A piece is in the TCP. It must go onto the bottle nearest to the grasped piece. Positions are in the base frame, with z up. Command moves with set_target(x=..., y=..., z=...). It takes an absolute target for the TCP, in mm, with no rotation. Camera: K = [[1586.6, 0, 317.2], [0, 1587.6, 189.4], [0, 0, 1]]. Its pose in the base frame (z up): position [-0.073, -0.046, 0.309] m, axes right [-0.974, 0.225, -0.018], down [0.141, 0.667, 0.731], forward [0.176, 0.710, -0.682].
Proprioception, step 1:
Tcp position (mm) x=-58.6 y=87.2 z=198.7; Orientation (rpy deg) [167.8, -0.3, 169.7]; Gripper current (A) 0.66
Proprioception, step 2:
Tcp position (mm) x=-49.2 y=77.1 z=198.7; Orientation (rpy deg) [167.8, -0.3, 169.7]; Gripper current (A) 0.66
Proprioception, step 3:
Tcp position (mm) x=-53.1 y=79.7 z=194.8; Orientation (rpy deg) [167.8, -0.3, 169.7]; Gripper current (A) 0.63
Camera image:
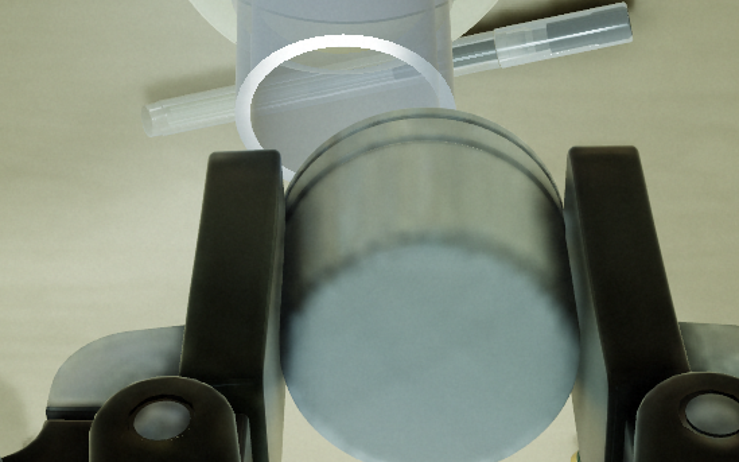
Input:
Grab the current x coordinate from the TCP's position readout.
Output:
-53.1 mm
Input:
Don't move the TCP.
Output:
set_target(x=-53.1, y=79.7, z=194.8)
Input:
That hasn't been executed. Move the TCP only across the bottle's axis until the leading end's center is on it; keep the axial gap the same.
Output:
set_target(x=-46.5, y=72.0, z=194.8)
